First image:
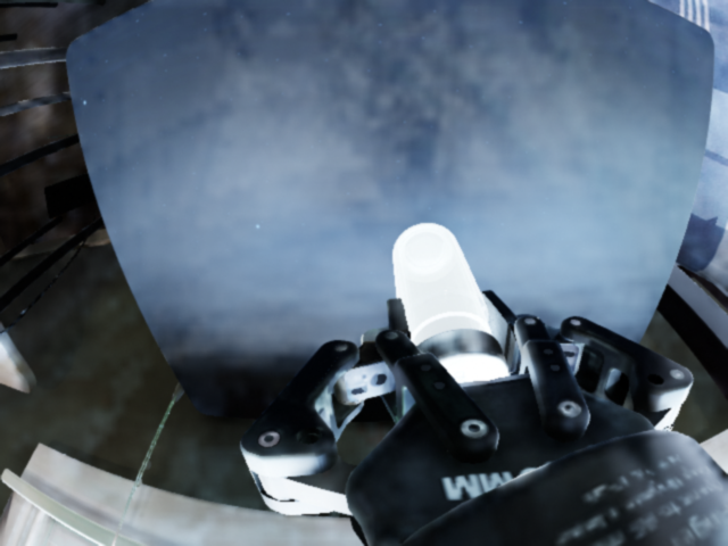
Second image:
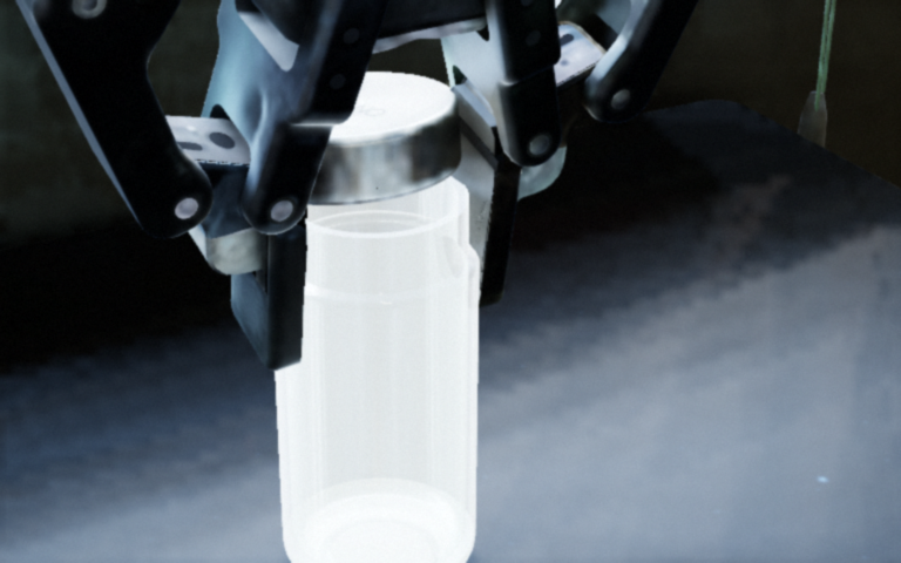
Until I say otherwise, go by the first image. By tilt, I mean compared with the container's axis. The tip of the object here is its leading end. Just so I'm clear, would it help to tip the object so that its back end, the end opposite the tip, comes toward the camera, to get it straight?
Yes

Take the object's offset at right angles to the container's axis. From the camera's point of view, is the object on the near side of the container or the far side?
The far side.
